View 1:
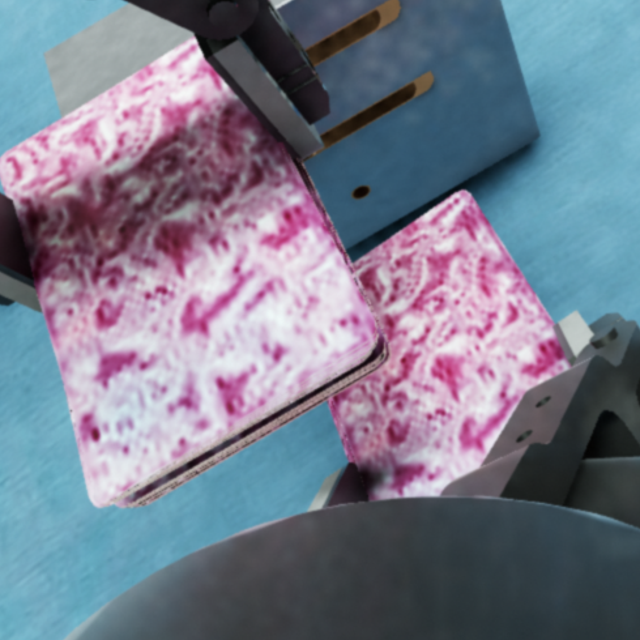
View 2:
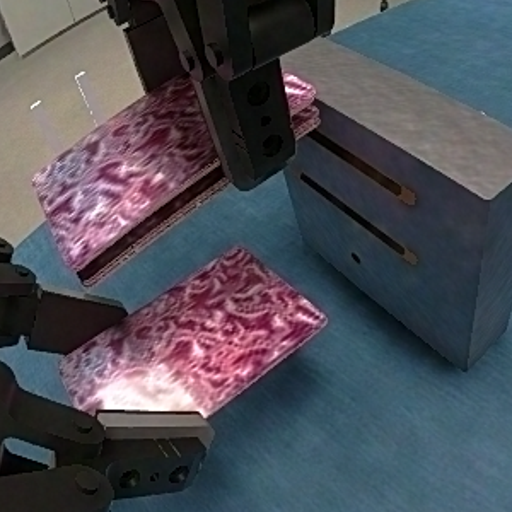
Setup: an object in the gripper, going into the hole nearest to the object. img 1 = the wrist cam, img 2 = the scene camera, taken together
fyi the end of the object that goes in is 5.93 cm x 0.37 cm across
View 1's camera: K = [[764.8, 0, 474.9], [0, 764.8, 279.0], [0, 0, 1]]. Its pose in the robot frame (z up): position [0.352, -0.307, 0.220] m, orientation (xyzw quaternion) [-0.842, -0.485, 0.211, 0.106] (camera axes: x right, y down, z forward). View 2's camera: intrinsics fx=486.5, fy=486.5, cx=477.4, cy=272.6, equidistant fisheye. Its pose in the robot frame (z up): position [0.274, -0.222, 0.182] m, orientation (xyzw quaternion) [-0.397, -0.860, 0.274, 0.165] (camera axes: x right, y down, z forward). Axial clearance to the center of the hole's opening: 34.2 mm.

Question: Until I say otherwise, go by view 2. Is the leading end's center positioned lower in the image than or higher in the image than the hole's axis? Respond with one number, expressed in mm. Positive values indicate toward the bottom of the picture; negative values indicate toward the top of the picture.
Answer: 5
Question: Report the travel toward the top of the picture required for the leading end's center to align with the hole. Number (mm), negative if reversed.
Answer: 5
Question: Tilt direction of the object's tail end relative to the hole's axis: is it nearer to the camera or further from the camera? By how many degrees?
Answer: Nearer, 8 degrees
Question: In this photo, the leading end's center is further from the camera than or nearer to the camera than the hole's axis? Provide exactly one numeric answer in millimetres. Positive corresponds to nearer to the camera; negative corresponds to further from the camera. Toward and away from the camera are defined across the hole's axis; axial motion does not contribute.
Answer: -8
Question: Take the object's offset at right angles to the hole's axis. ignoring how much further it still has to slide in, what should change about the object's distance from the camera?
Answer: make it closer
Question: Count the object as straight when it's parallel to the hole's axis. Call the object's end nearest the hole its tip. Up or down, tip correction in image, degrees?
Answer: Up 5°
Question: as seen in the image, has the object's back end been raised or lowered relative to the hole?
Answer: it's been raised.
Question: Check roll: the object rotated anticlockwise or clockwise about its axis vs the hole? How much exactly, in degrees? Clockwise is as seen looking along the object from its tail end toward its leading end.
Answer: Anticlockwise, 5 degrees
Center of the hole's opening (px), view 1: (323, 142)
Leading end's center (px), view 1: (378, 249)
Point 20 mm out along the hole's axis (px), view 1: (348, 192)
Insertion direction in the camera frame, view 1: [-0.44, -0.77, 0.46]
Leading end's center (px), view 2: (280, 279)
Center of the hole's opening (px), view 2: (347, 210)
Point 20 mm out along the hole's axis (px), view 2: (305, 240)
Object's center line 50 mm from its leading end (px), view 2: (166, 356)
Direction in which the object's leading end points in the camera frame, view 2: [0.60, -0.49, 0.63]
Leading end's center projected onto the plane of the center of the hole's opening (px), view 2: (348, 226)
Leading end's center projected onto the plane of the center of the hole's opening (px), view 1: (334, 161)
